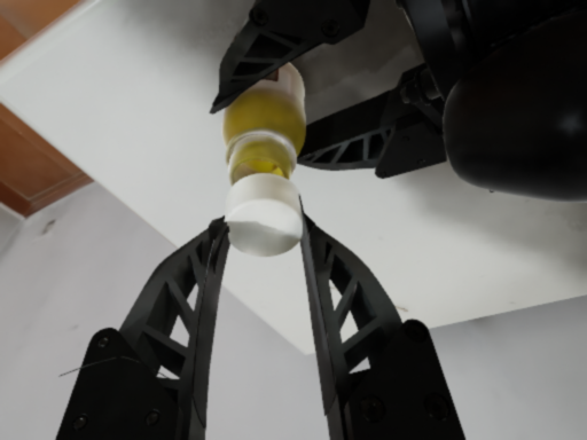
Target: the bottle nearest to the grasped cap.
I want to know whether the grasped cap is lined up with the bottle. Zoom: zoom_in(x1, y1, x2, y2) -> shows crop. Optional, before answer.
zoom_in(190, 120, 330, 260)
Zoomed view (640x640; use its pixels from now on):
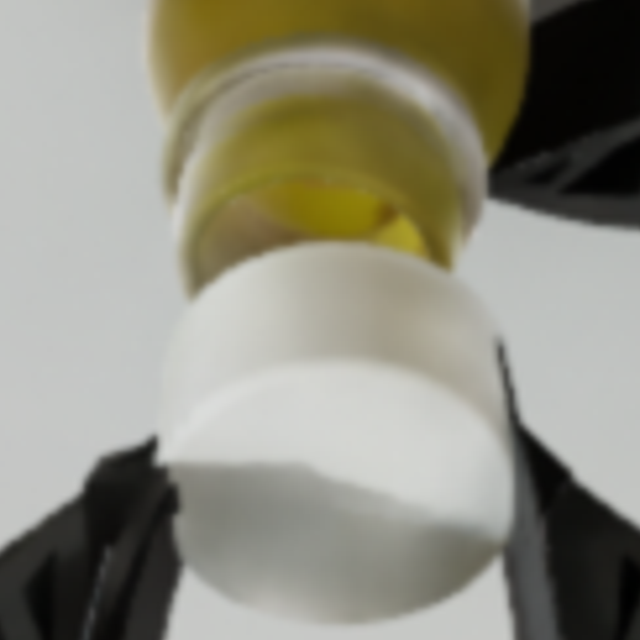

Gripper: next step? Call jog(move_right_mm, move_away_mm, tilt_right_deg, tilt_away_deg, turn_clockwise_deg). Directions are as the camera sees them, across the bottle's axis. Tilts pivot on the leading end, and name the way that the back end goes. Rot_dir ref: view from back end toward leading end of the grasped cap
jog(-2.5, -2.7, -3, 5, 0)

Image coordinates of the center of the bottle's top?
(321, 285)

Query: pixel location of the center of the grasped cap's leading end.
(339, 380)

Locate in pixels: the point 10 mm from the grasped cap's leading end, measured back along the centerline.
(340, 455)

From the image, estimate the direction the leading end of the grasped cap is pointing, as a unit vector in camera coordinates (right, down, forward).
[-0.06, -0.68, 0.73]

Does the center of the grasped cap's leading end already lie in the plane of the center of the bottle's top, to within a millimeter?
No

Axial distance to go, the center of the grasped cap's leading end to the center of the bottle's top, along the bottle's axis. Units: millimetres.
9.7 mm

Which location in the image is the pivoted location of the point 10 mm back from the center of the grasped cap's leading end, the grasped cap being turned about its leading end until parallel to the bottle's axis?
(333, 461)

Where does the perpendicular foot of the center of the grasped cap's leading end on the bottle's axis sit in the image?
(314, 356)

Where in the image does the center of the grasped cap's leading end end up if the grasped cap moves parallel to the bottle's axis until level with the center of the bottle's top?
(345, 309)

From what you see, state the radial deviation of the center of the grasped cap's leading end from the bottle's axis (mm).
3.7
